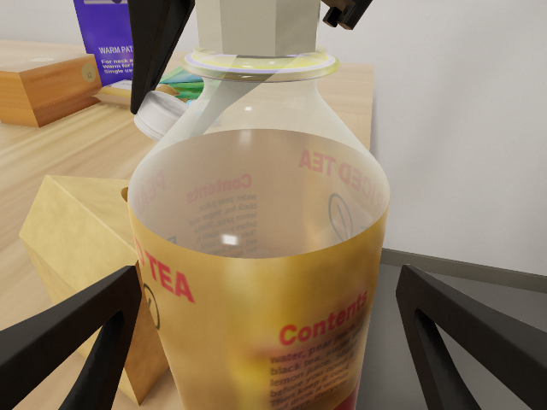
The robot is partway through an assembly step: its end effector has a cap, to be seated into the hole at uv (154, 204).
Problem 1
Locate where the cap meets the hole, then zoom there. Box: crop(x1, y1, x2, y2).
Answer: crop(60, 80, 240, 260)
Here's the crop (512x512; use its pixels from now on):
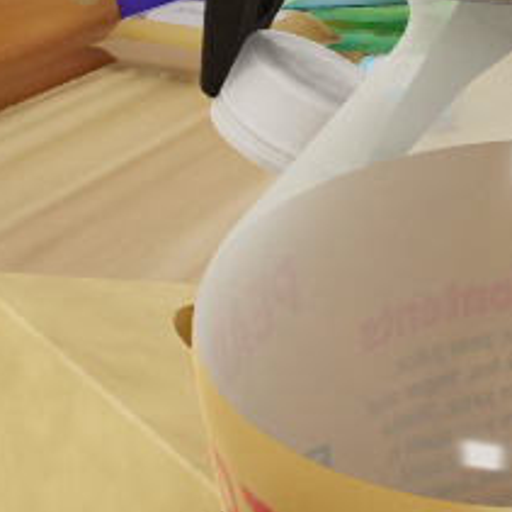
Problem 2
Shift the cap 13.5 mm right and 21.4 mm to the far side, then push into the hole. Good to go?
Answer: Not yet. That move goes the wrong way. Swing the cap's tail end 13.0° to the far side, pivoting on its leading end. Move the cap 13.5 mm right and 21.4 mm to the near side. Then slide it straight in.
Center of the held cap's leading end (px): (290, 145)
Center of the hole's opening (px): (268, 354)
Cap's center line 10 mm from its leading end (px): (311, 100)
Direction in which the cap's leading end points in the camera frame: [-0.54, 0.74, 0.41]
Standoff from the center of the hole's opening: 31.7 mm
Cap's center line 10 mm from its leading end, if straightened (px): (314, 98)
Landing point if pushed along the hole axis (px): (217, 287)
